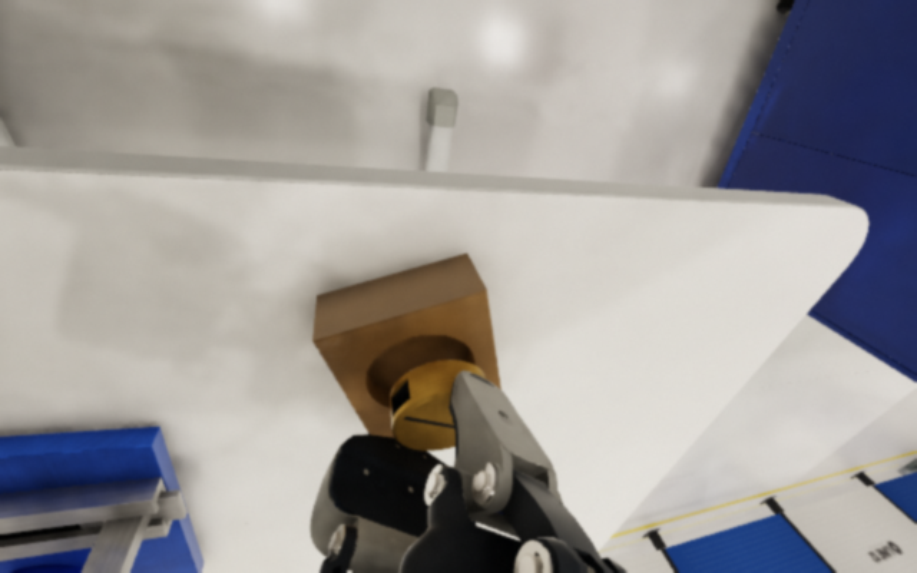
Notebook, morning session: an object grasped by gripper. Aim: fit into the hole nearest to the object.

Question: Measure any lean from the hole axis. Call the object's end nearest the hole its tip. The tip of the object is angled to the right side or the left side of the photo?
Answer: It is angled to the right side.
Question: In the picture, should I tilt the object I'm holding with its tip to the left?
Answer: Yes
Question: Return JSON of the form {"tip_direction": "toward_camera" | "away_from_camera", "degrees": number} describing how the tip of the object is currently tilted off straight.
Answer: {"tip_direction": "toward_camera", "degrees": 3}
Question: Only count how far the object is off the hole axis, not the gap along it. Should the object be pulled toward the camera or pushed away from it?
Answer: pulled
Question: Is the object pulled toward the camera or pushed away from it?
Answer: pushed
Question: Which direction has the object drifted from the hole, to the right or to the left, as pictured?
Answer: It has drifted to the right.
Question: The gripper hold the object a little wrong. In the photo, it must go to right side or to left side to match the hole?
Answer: Left side
